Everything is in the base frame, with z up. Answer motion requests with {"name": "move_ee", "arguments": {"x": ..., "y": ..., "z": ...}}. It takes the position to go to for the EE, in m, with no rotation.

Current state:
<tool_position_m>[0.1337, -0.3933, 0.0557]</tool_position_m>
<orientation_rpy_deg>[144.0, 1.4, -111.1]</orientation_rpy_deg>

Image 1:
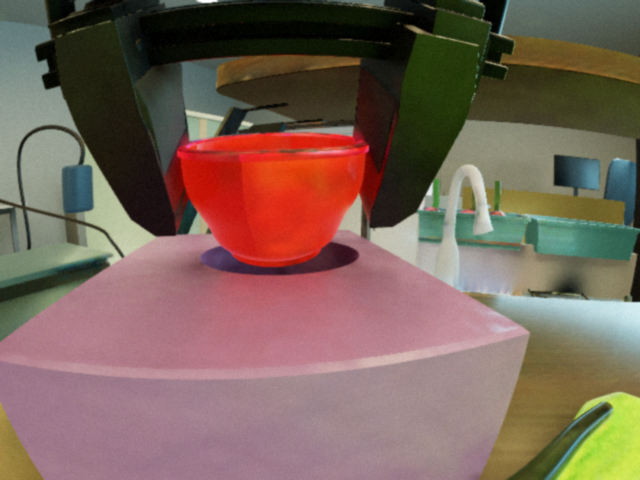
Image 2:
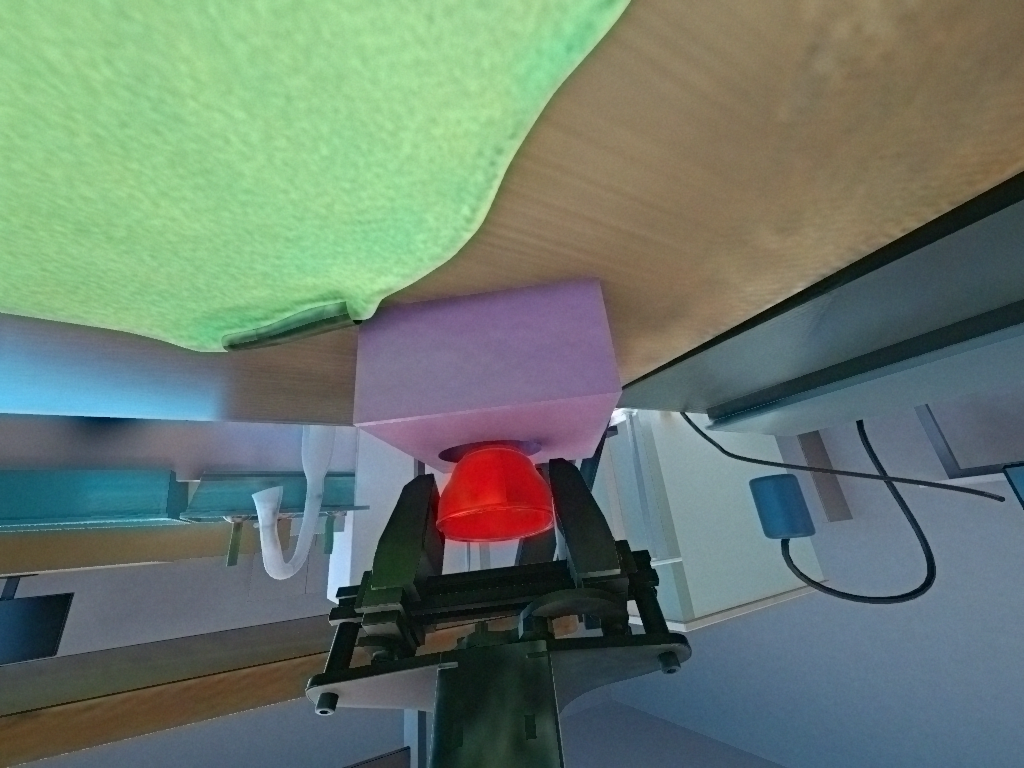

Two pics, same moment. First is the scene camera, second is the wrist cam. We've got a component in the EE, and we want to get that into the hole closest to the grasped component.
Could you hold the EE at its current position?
{"name": "move_ee", "arguments": {"x": 0.1337, "y": -0.3933, "z": 0.0557}}
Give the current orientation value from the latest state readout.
[144.0, 1.4, -111.1]
